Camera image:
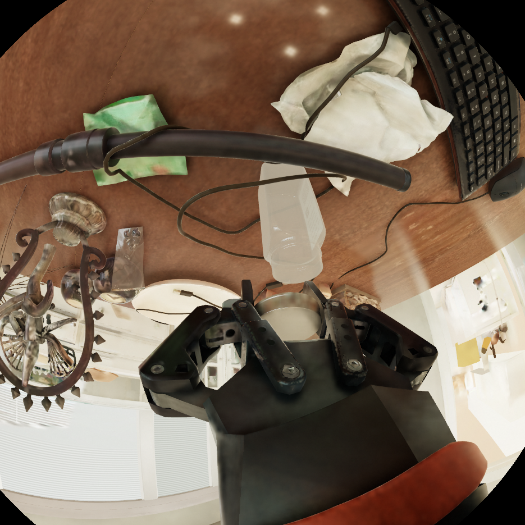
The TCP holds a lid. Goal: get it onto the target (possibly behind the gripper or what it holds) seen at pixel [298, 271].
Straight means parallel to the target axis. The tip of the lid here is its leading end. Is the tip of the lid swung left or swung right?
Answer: It's swung left.

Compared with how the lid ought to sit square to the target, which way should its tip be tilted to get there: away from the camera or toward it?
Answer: Toward it

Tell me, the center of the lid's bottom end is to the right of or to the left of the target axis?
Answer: left

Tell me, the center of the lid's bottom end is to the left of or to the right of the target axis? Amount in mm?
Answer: left, 13.0 mm
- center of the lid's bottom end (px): [284, 314]
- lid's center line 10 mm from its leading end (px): [286, 327]
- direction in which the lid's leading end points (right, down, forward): [-0.01, -0.70, 0.71]
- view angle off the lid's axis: 56°
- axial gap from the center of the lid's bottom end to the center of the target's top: 30.6 mm
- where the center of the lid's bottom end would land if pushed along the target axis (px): [279, 273]
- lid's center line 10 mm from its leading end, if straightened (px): [286, 329]
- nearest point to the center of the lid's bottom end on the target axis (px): [305, 312]
